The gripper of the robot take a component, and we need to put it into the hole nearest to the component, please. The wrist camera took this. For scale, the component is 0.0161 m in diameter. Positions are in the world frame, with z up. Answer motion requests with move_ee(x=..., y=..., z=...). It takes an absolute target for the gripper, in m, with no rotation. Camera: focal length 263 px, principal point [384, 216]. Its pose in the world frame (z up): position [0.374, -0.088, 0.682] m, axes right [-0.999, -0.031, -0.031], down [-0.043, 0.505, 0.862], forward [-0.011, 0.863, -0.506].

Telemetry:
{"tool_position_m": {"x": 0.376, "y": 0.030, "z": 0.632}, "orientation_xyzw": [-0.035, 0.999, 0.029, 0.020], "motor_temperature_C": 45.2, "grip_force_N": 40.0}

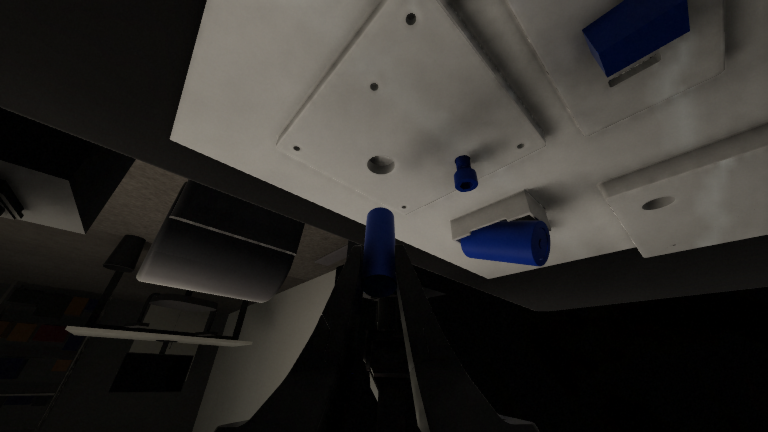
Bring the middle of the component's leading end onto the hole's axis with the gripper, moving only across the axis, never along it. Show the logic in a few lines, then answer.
Now at {"x": 0.376, "y": 0.030, "z": 0.632}
Move by {"x": 0.001, "y": -0.008, "z": 0.000}
x: 0.376 + 0.001 = 0.377
y: 0.030 - 0.008 = 0.022
z: 0.632 + 0.000 = 0.632
Final answer: move_ee(x=0.377, y=0.022, z=0.632)
